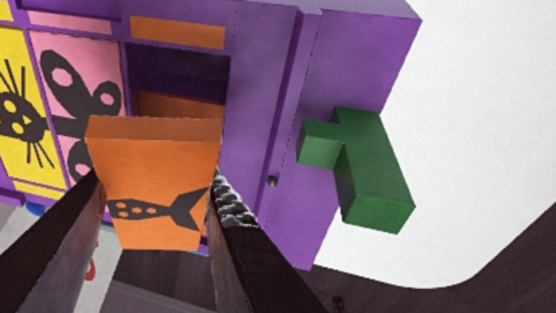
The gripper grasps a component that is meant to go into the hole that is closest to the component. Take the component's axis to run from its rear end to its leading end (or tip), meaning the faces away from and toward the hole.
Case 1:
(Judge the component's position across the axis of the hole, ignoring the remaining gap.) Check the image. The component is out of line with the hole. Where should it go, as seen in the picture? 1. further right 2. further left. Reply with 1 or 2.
1
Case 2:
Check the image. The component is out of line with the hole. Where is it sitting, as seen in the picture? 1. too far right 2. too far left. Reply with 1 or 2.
2
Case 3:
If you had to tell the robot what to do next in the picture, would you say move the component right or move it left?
I'd say move it right.
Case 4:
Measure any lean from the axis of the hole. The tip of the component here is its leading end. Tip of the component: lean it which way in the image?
Right
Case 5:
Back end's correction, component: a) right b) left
b
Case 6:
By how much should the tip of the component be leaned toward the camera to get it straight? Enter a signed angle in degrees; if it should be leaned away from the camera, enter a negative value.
-9°
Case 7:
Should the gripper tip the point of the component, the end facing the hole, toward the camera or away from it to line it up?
Away from it
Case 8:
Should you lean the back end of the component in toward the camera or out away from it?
toward
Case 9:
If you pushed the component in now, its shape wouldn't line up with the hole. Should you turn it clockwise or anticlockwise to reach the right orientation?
Turn it anticlockwise.
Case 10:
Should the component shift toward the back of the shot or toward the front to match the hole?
Toward the front
